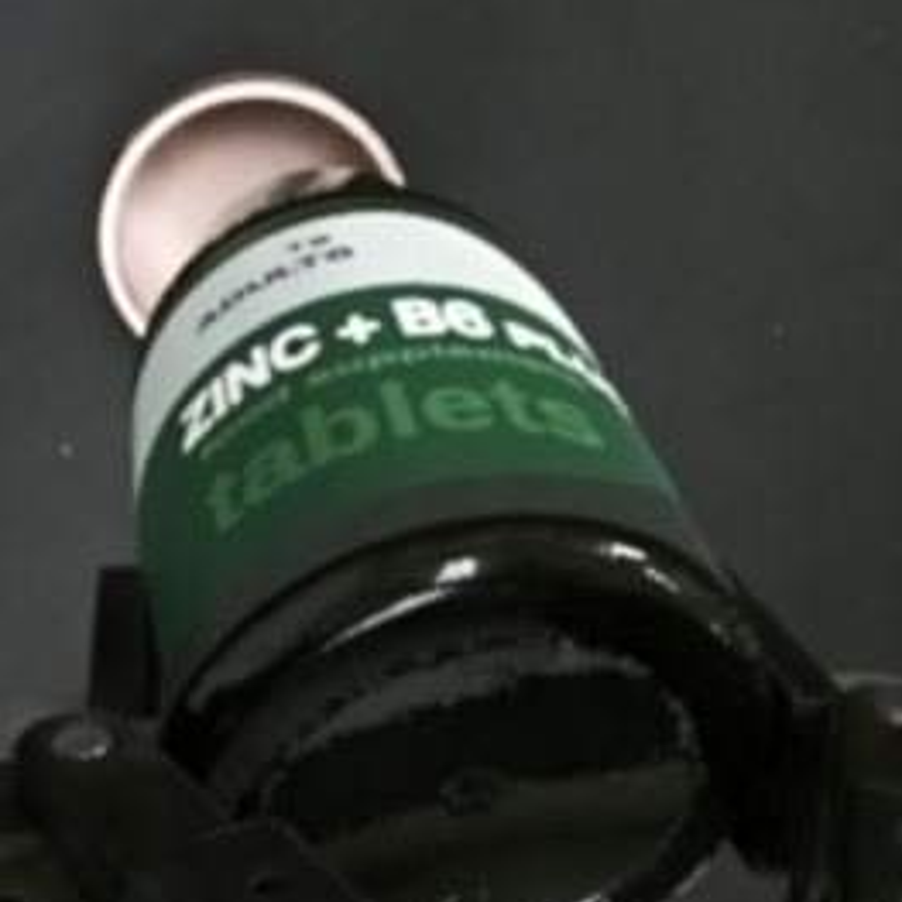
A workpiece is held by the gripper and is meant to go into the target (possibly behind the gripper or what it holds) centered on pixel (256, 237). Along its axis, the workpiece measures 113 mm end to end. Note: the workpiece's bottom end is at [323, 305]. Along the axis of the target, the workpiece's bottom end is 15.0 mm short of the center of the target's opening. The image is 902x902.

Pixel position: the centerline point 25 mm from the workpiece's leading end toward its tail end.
[347, 379]
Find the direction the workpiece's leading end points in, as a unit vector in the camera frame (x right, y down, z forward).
[-0.04, -0.51, 0.86]
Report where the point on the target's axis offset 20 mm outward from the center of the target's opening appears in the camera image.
[263, 267]
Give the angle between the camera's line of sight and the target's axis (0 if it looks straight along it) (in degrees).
13.8
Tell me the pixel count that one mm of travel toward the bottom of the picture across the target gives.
5.7
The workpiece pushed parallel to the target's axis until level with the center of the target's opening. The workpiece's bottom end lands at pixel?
[315, 281]
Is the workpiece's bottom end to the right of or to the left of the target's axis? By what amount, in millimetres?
10.3 mm right
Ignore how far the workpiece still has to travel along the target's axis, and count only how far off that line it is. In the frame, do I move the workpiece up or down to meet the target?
up
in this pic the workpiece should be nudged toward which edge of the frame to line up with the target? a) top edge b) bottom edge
a
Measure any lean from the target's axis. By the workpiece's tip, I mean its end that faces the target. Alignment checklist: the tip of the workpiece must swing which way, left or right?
right
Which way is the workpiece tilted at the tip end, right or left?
Left
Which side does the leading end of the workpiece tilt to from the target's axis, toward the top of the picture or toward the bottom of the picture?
up
